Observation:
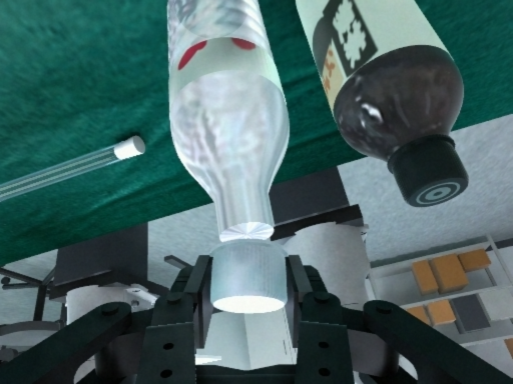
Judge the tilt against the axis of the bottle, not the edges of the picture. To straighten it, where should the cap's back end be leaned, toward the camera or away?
It should be leaned away from the camera.
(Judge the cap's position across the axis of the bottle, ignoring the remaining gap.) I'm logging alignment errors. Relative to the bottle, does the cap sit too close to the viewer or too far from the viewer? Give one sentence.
It sits too close to the viewer.
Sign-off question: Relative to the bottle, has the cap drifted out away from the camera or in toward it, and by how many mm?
In toward the camera, 5.3 mm
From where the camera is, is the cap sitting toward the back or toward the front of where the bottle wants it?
front
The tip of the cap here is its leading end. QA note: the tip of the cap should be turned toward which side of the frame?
Left
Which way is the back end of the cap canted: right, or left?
It's canted left.
